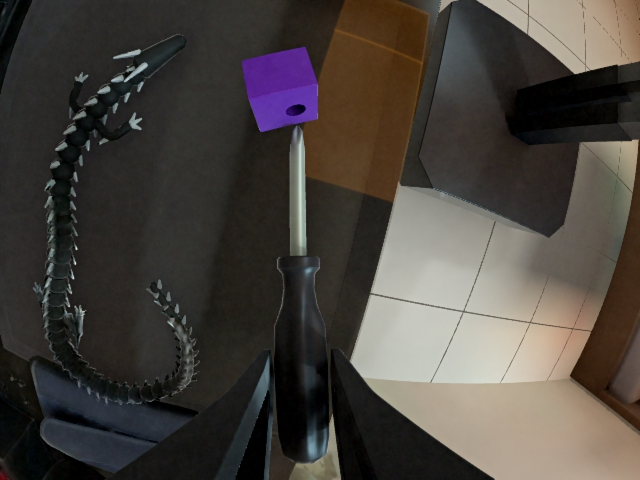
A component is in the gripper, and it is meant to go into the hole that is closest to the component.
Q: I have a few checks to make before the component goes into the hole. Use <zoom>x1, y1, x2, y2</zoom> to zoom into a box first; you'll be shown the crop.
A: <zoom>240, 90, 360, 210</zoom>
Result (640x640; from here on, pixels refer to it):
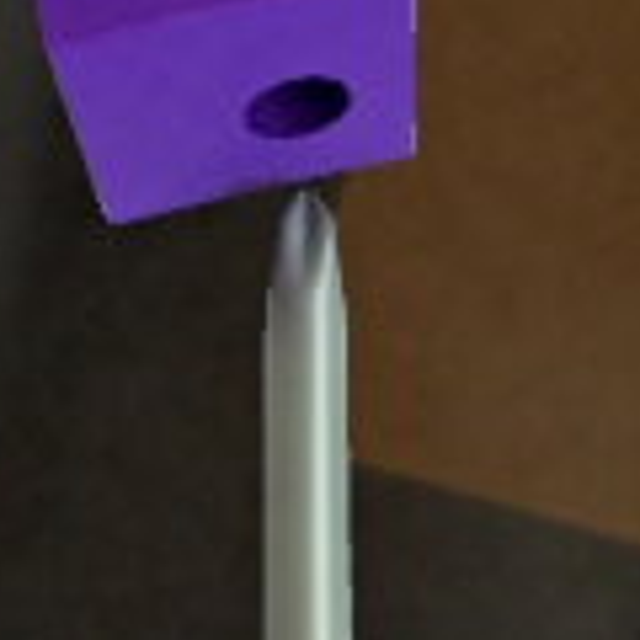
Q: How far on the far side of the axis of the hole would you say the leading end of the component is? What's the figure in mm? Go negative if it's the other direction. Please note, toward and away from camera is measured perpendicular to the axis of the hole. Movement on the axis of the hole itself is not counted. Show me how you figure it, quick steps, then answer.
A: Leading end at [306, 194], hole at [297, 108]
Gap along the axis ≈ 2.2 mm
Pushed straight in, it lands at [299, 170]
Its miss has a component of 60.3 px to the far side
Scale that way ≈ 7.04 px/mm
Offset = 60.3 / 7.04 = 8.6 mm
=> 8.6
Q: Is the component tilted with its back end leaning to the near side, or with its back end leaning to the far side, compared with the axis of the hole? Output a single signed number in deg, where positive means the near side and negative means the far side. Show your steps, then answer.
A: If it were straight, the component would be seen about 60° from end-on
It's seen about 60° from end-on
Its back end leans 60 - 60 = 0°
=> 0
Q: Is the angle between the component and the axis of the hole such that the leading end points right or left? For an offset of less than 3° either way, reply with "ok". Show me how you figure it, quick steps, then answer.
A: Leading end at [306, 194]
30 mm back along its center line: [307, 572]
If it were straight, that would be at [401, 559]
The difference has a component of 94.6 px left
At about 14.47 px/mm, that's 94.6 / 14.47 = 6.5 mm
Its back end leans asin(6.5 / 30) = 13° that way, so its leading end points right
=> right
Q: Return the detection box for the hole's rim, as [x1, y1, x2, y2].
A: [243, 76, 350, 139]
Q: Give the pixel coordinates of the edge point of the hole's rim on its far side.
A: [304, 136]
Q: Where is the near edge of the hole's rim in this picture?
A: [289, 79]
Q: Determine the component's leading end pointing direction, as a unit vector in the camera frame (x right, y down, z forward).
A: [-0.03, -0.99, 0.15]
